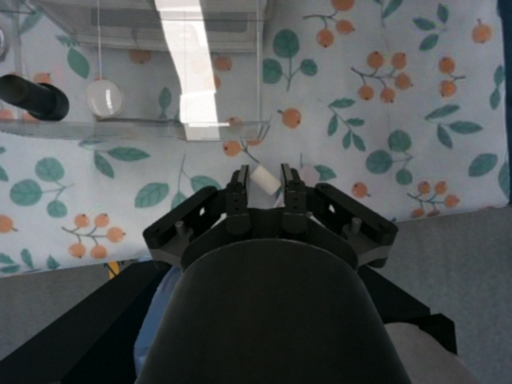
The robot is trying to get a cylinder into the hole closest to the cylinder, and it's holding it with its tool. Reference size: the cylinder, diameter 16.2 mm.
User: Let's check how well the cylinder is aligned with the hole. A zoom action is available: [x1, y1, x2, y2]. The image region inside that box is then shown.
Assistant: [210, 140, 310, 240]
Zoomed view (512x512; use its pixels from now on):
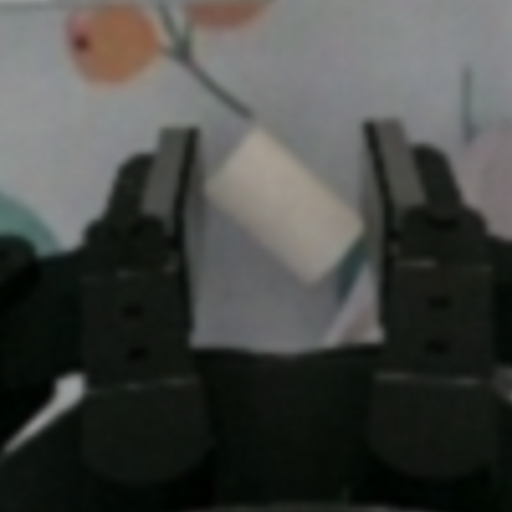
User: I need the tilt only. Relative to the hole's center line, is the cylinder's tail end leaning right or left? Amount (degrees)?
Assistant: 3° left
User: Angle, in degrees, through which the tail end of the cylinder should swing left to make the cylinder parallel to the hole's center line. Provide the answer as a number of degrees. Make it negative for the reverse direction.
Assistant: -3
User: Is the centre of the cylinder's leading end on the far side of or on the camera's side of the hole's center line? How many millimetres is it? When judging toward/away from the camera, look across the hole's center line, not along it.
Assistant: Unclear from this view: probably between 7.0 mm to the camera's side and 12.0 mm to the far side. A closer look or another angle would help.
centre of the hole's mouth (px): [370, 316]
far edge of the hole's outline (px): [363, 309]
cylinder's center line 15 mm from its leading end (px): [277, 200]
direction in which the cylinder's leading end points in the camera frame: [0.75, 0.66, 0.10]
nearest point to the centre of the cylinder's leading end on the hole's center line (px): [325, 271]
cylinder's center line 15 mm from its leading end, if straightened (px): [280, 196]
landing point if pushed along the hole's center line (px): [380, 297]
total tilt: 4°
